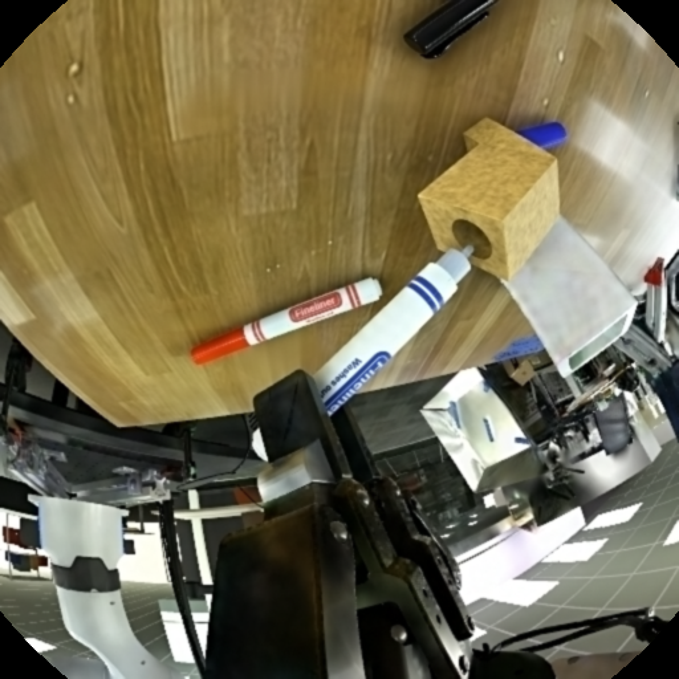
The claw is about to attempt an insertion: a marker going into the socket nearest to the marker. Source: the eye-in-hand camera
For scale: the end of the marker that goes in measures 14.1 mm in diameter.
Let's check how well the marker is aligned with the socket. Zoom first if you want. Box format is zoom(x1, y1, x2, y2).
zoom(360, 220, 530, 390)
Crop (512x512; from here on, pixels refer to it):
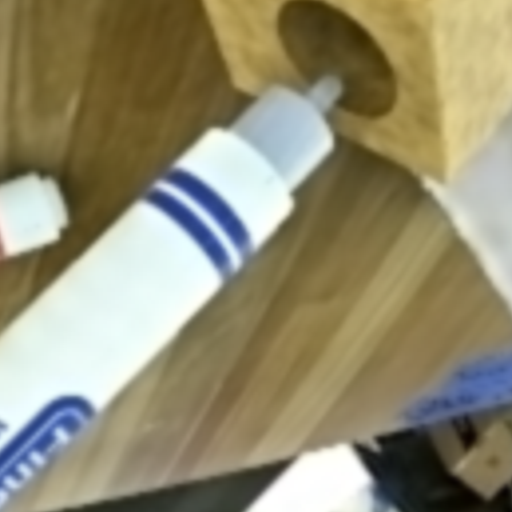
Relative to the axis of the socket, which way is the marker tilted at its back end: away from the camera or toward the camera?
away
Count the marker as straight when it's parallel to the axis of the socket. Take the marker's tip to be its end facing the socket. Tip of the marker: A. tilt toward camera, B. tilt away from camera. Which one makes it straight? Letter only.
B
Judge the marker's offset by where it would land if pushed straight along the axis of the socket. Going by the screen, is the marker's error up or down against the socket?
The error is down on the screen.
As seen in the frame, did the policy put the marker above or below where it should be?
Below
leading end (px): (337, 80)
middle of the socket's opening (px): (335, 58)
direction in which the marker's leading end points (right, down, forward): [0.71, -0.70, -0.04]
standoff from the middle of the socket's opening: 2.1 mm
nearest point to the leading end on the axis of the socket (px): (326, 68)
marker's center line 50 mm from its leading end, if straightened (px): (69, 359)
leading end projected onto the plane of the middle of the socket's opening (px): (346, 70)
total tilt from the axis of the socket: 4°
